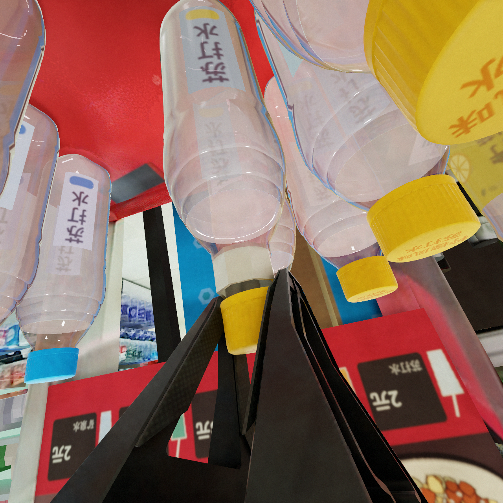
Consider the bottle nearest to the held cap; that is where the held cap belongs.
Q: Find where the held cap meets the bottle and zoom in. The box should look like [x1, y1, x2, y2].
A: [190, 240, 330, 380]
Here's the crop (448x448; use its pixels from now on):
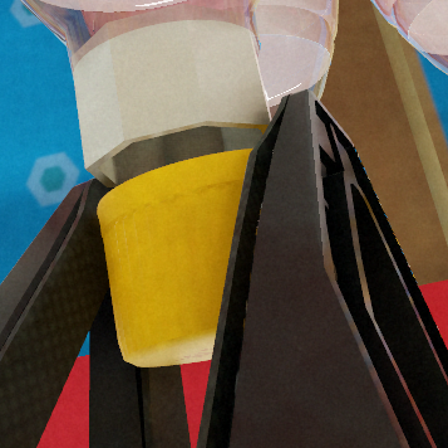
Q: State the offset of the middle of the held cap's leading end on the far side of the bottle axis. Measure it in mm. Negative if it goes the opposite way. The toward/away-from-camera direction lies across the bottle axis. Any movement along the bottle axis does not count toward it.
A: 2
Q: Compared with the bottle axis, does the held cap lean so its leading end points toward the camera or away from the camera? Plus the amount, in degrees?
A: away, 1°
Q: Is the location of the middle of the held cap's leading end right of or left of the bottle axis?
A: right
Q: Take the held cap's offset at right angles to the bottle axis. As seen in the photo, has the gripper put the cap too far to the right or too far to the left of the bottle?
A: It has put it too far to the right.
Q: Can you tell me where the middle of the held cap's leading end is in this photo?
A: (216, 190)
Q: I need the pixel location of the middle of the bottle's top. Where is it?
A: (185, 157)
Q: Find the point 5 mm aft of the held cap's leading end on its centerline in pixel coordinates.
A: (224, 228)
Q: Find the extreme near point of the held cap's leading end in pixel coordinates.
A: (211, 153)
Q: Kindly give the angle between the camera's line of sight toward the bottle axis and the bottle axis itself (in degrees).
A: 73°
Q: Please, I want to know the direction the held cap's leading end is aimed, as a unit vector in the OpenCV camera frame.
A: [-0.18, -0.88, 0.44]
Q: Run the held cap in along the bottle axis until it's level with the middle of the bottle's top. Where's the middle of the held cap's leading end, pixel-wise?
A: (210, 158)
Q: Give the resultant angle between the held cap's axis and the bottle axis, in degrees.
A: 1°
